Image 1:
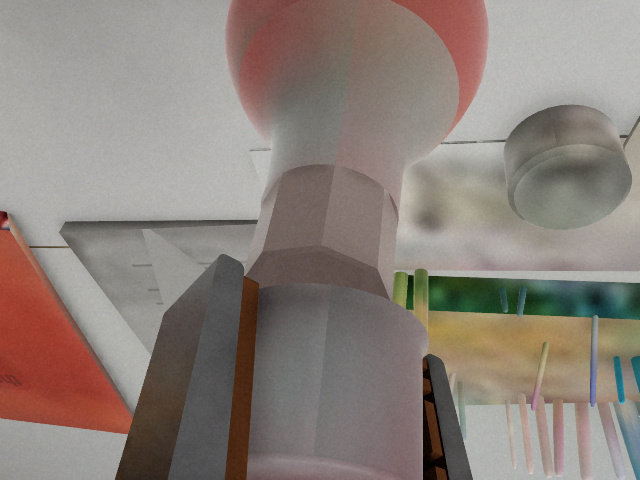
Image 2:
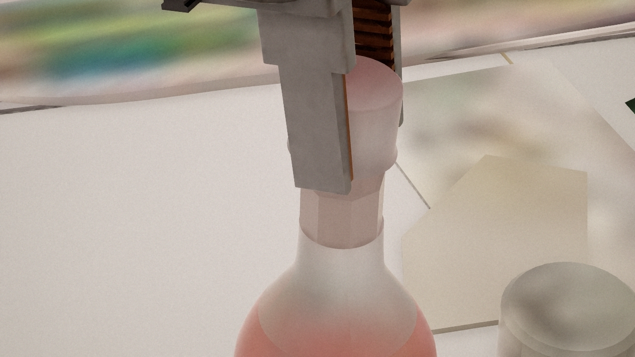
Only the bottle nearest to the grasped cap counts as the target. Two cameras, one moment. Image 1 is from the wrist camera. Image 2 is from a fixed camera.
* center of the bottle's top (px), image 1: (315, 293)
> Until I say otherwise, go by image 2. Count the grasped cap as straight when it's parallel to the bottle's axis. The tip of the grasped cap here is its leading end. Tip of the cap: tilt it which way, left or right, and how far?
3.9° to the right
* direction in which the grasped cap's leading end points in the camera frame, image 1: [0.10, -0.80, 0.59]
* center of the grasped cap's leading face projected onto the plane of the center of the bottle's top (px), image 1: (329, 295)
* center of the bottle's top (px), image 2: (343, 174)
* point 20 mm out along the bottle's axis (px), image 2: (346, 118)
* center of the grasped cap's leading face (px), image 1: (323, 338)
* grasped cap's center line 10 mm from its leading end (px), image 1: (316, 402)
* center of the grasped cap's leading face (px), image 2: (342, 147)
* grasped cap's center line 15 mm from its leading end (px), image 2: (348, 102)
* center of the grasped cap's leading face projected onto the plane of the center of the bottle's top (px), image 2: (341, 169)
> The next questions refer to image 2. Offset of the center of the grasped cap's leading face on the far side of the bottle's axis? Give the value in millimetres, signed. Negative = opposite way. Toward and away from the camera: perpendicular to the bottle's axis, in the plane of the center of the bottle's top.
2.2
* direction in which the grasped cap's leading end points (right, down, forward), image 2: [-0.10, 0.81, 0.58]
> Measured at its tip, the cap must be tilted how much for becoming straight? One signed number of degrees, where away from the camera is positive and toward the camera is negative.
+3.3°
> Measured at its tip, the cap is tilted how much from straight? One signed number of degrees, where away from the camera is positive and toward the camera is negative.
-3.3°
